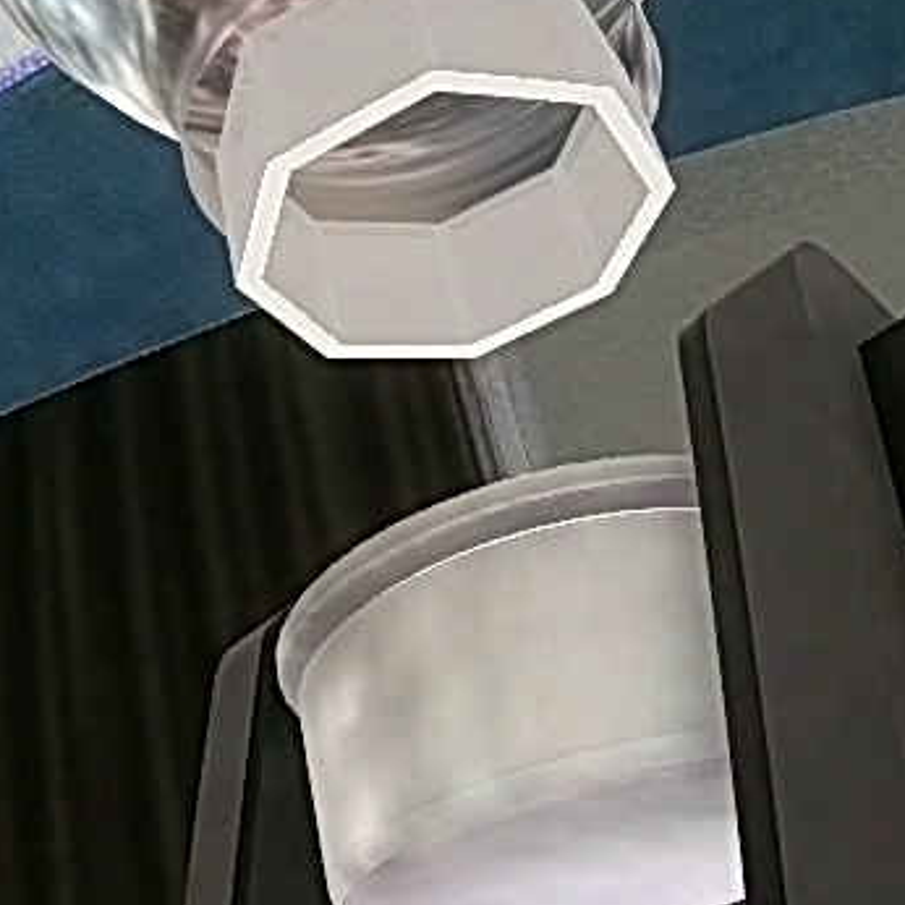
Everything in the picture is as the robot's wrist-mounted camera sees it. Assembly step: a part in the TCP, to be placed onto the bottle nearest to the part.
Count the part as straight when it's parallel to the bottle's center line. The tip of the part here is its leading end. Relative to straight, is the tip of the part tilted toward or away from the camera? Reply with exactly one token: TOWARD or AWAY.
AWAY
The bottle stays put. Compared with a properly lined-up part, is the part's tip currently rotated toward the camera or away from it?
The tip is rotated 2.2° away from the camera.
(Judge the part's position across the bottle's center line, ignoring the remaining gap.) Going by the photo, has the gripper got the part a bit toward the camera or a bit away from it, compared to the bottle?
A bit away from the camera, 5.2 mm.
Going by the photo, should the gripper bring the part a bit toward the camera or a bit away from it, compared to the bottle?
A bit toward the camera, 5.2 mm.
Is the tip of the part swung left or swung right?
It's swung right.
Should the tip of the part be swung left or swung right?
It should be swung left.
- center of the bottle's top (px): (457,232)
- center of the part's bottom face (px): (575,619)
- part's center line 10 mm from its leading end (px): (616,797)
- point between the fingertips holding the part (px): (602,630)
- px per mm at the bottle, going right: 17.5
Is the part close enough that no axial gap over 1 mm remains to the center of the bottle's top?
no
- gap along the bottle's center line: 23.0 mm
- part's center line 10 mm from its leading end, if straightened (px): (625,797)
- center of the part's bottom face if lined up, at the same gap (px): (559,582)
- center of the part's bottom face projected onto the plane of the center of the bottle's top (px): (476,283)
